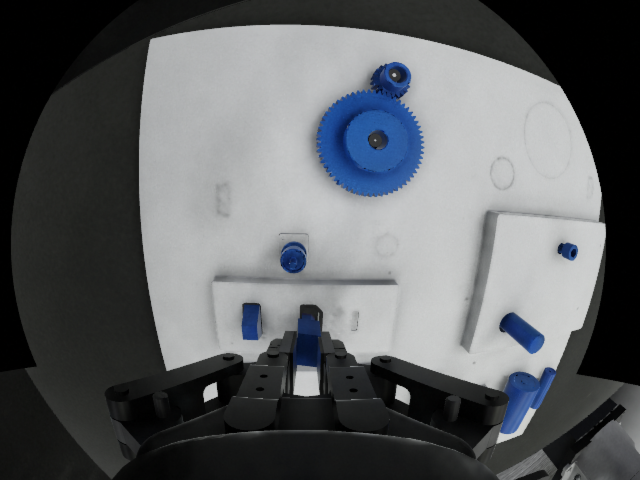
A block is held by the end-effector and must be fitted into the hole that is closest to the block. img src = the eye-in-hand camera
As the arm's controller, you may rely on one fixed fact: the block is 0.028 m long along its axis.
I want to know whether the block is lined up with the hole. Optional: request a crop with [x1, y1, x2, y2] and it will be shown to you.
[260, 270, 360, 370]
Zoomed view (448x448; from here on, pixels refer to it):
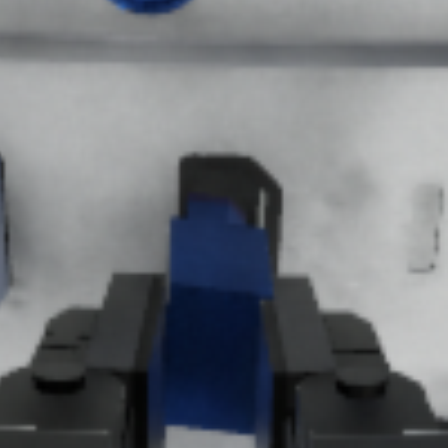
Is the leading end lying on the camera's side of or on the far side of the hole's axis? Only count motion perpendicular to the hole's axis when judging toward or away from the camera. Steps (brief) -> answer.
Leading end at (210, 251), hole at (229, 230)
Gap along the axis ≈ 2.6 mm
Pushed straight in, it lands at (210, 242)
Its miss has a component of 10.9 px away from the camera
Scale that way ≈ 6.15 px/mm
Offset = 10.9 / 6.15 = 1.8 mm
So: Far side
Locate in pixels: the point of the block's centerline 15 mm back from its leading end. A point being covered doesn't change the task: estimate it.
(210, 307)
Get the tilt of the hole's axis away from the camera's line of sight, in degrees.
29
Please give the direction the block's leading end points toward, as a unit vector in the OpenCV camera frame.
[-0.04, -0.21, 0.98]
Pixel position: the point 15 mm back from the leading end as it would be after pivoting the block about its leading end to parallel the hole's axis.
(213, 308)
